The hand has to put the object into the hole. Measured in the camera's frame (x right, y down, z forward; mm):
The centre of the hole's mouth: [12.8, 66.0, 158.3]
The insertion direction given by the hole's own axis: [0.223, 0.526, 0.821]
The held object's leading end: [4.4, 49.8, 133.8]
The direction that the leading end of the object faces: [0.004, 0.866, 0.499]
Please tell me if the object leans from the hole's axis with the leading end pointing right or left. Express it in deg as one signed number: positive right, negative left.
-11

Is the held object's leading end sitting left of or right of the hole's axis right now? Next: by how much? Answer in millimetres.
Left, 2 mm

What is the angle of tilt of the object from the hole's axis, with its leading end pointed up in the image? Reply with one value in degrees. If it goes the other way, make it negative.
-27

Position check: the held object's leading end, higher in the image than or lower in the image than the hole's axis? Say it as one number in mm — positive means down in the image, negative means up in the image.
0
